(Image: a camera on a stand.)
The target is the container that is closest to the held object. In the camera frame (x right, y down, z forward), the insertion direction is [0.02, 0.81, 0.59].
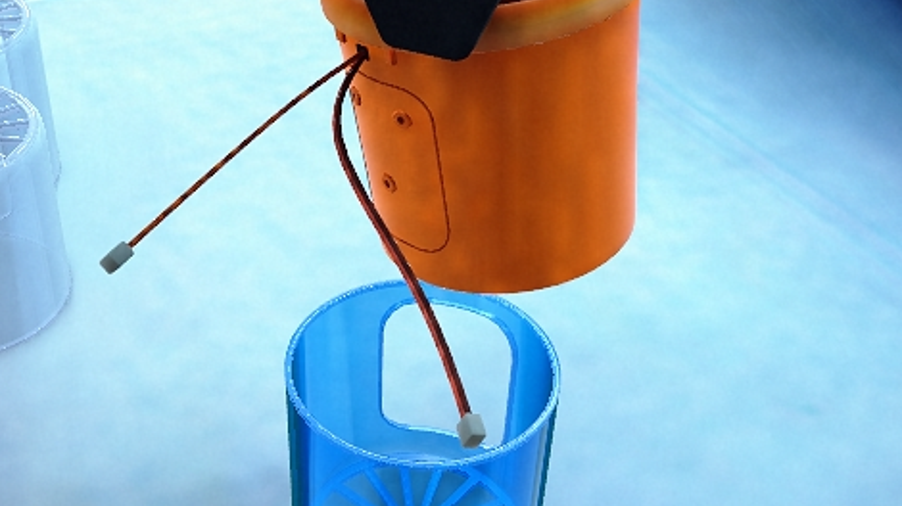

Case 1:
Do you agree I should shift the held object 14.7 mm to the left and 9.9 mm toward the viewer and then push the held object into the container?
Not yet. Tilt the held object's back end 8.5° to the right and 3.6° toward the viewer, pivoting on its lower end. Then make that move, and push it straight in.

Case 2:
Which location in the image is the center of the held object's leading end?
(505, 220)

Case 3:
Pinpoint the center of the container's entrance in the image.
(421, 364)

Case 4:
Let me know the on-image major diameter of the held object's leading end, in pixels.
256 px

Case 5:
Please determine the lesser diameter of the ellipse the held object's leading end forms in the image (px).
138 px

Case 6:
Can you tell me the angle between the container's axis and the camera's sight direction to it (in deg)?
47.2°

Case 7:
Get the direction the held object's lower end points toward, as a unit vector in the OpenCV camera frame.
[0.16, 0.84, 0.52]

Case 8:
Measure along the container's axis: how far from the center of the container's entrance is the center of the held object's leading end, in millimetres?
30.6 mm

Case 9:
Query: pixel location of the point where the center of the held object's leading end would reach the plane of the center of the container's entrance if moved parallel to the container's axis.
(495, 338)

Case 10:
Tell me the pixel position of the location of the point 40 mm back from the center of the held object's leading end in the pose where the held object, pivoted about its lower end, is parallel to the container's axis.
(521, 40)
